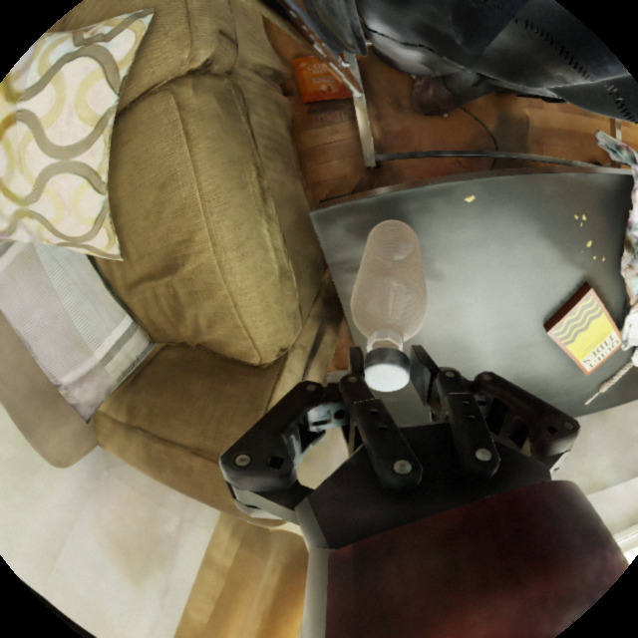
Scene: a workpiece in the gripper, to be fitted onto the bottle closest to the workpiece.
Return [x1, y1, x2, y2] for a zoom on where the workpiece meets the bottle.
[340, 310, 440, 410]
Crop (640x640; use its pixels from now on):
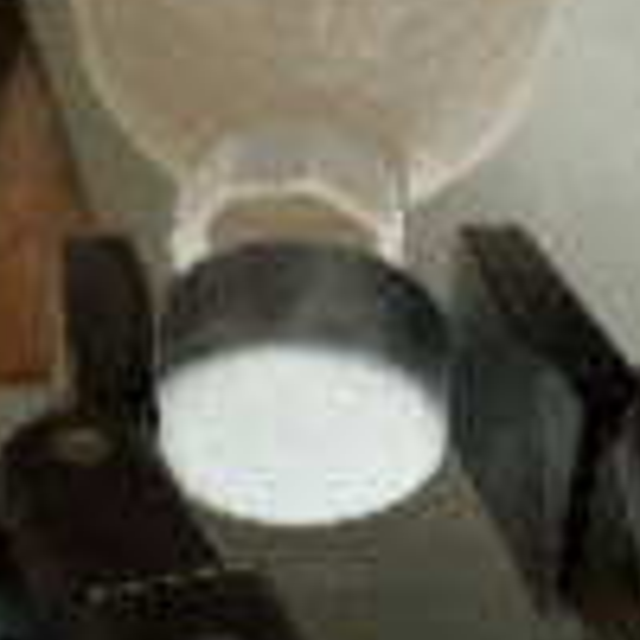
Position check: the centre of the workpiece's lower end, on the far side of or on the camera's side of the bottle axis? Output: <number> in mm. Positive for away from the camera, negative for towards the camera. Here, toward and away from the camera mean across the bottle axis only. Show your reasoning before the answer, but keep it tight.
Leading end at [298, 338], bottle at [286, 268]
Gap along the axis ≈ 9.9 mm
Pushed straight on, it lands at [304, 268]
Its miss has a component of 0.8 px towards the camera
Scale that way ≈ 7.01 px/mm
Offset = 0.8 / 7.01 = 0.1 mm
Answer: -0.1
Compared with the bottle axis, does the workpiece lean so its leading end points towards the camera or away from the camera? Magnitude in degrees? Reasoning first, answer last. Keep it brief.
Leading end at [298, 338]
10 mm back along its center line: [290, 419]
If it were straight, that would be at [291, 413]
The difference has a component of 5.9 px away from the camera
At about 6.95 px/mm, that's 5.9 / 6.95 = 0.8 mm
Its tail end leans asin(0.8 / 10) = 5° that way, so its leading end points towards the camera
Answer: Towards, 5 degrees
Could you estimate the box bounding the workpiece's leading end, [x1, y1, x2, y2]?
[149, 235, 449, 428]
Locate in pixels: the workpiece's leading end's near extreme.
[308, 236]
